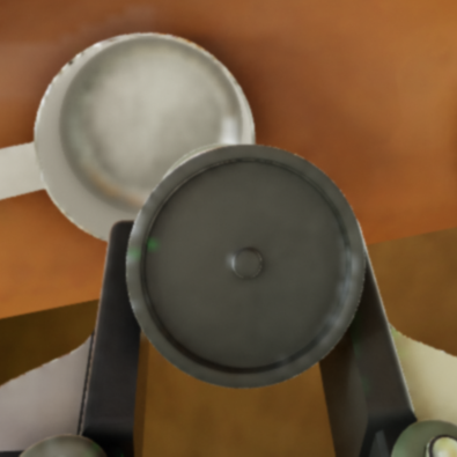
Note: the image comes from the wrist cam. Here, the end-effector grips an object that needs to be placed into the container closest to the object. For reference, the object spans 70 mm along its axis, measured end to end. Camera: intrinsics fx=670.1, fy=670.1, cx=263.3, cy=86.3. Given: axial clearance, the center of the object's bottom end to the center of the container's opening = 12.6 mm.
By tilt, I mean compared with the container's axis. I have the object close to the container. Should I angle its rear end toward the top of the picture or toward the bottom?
Bottom

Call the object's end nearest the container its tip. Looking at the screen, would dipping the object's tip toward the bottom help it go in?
No

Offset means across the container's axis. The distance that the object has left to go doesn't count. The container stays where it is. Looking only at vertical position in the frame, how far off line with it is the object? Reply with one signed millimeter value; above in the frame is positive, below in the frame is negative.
-15 mm

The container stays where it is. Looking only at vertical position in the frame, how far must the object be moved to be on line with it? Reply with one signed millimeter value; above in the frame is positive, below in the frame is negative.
+15 mm

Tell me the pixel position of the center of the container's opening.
(145, 142)

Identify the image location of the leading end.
(223, 214)

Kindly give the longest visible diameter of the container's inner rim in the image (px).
215 px

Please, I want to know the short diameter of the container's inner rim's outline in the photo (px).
207 px

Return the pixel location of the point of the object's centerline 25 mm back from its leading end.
(229, 226)

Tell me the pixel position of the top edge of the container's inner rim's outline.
(143, 36)

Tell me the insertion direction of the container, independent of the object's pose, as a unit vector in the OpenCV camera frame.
[-0.10, -0.11, 0.99]

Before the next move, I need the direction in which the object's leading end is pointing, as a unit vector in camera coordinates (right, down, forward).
[-0.10, 0.09, 0.99]

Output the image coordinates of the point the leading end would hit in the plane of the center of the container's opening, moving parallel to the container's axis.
(221, 199)

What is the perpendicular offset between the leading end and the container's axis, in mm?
24 mm
